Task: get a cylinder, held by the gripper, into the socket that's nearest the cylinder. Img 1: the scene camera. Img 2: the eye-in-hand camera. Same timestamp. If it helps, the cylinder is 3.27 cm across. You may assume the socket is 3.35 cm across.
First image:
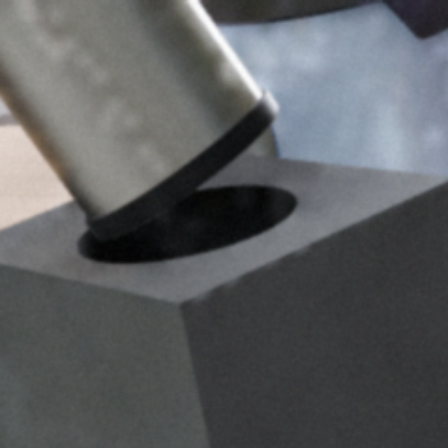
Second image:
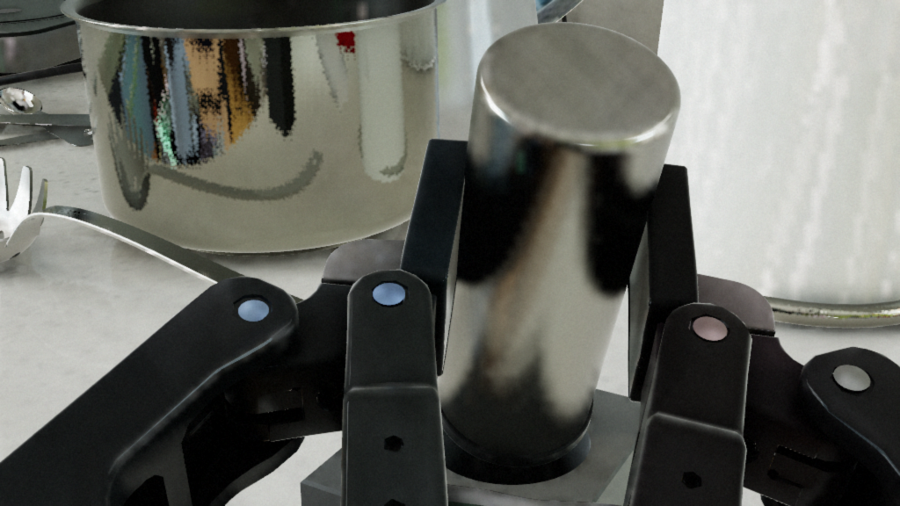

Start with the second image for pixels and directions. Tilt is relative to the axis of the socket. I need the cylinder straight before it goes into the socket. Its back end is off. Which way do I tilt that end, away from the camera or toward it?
Away from the camera.
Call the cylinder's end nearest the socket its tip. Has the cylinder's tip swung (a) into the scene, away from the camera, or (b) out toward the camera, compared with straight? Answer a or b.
a
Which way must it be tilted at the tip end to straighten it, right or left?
right
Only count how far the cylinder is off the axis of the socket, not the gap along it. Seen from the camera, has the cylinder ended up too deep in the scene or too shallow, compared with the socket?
Too deep
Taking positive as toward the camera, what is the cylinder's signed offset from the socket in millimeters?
-2.4 mm
